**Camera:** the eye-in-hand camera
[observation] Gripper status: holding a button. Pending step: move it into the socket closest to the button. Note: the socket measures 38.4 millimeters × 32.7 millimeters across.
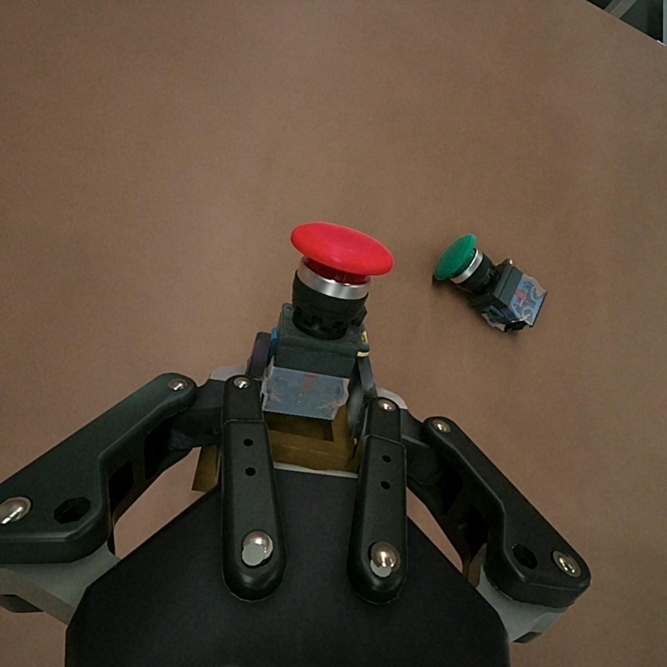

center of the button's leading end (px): (296, 397)
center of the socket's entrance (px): (292, 412)
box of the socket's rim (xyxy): [247, 385, 334, 442]
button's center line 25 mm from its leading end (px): (309, 355)
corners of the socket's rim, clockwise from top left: (255, 385), (327, 401), (334, 442), (247, 425)
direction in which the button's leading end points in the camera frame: [-0.28, 0.83, 0.49]
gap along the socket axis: 0.007 m
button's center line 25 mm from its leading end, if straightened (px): (311, 351)
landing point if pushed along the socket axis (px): (293, 409)
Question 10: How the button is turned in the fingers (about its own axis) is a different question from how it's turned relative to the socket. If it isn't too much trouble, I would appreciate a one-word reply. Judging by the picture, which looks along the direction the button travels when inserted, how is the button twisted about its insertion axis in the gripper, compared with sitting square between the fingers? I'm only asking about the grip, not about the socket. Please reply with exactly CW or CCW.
CCW
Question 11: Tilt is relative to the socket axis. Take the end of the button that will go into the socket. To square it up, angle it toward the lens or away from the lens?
Toward the lens
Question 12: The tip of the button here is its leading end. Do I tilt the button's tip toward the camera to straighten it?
Yes.
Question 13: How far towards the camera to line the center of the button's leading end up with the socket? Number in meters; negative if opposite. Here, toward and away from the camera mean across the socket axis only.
+0.003
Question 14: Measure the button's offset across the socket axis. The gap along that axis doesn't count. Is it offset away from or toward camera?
Away
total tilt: 10°
